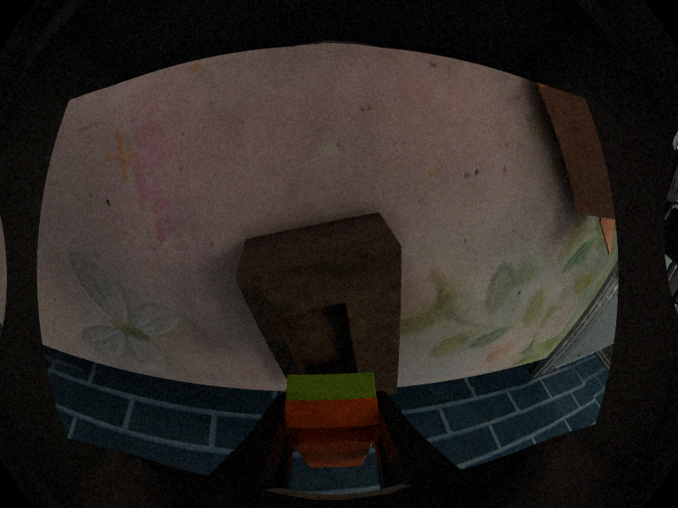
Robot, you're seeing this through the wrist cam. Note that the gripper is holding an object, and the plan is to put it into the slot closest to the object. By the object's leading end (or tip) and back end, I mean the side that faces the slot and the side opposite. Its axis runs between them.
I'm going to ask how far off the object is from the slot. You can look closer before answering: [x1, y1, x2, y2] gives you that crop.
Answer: [190, 258, 440, 508]
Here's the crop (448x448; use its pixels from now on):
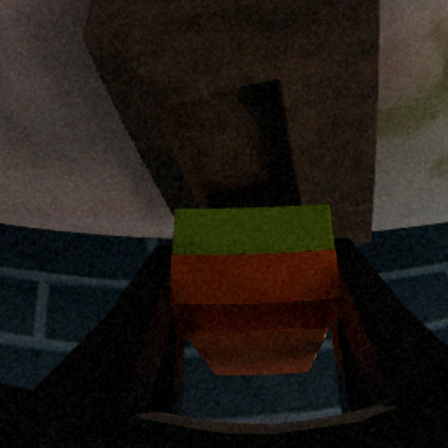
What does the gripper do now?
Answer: Swing the object's back end 6.5 deg to the right and 3.5 deg nearer to the camera, pivoting on its leading end. Roll it 7.1 deg anticlockwise, as seen from its back end. Shift the object 1.6 mm nearer to the camera. Then push it straight in.
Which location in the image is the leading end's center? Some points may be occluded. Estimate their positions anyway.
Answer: (255, 263)
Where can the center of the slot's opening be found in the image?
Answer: (239, 167)
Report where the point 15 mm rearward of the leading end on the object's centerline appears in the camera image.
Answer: (258, 319)
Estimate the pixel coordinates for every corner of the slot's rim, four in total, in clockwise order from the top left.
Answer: (151, 103), (280, 78), (302, 211), (210, 229)
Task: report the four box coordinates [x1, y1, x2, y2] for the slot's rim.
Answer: [151, 78, 302, 229]
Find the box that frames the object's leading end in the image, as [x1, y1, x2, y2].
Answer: [174, 203, 329, 299]
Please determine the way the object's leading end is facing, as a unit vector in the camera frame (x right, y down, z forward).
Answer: [-0.04, -0.60, 0.80]
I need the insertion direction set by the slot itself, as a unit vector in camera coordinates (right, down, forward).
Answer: [-0.15, -0.54, 0.82]
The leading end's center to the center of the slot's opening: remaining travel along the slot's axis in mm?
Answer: 29.7 mm
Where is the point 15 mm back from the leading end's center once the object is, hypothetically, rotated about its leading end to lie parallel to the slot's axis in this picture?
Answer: (265, 317)
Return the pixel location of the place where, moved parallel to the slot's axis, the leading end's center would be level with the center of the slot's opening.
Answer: (241, 170)
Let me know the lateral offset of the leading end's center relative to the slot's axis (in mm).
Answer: 1.7 mm
